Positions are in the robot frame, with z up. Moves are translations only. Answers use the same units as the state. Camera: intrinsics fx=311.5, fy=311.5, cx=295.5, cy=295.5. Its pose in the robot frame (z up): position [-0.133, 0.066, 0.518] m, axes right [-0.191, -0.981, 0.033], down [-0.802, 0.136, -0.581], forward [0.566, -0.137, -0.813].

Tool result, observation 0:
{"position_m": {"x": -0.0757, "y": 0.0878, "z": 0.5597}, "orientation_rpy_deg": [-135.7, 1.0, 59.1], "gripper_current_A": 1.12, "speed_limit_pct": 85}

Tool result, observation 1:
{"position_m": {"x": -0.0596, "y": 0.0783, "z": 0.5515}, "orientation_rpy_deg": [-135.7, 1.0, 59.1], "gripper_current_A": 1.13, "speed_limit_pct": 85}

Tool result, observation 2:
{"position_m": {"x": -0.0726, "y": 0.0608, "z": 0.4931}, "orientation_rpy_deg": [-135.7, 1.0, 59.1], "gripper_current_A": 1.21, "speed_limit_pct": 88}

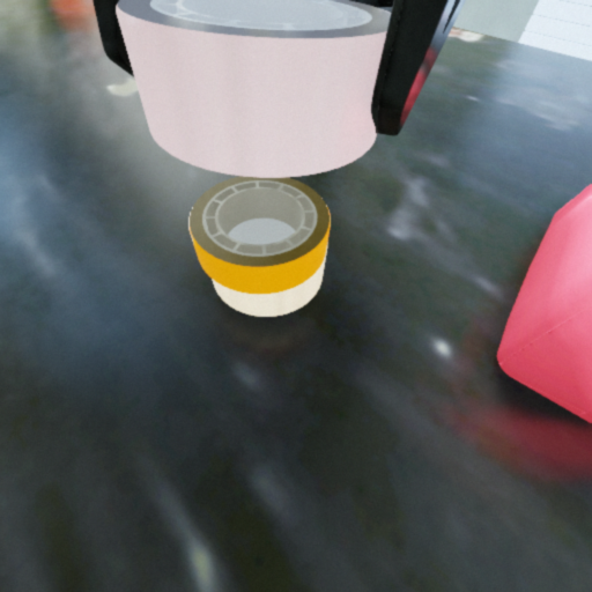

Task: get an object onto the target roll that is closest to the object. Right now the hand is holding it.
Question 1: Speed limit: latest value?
88%
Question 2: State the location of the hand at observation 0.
{"x": -0.0757, "y": 0.0878, "z": 0.5597}
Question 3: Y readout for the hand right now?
0.0608
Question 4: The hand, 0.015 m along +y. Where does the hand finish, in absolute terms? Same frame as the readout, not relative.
{"x": -0.0726, "y": 0.0758, "z": 0.4931}
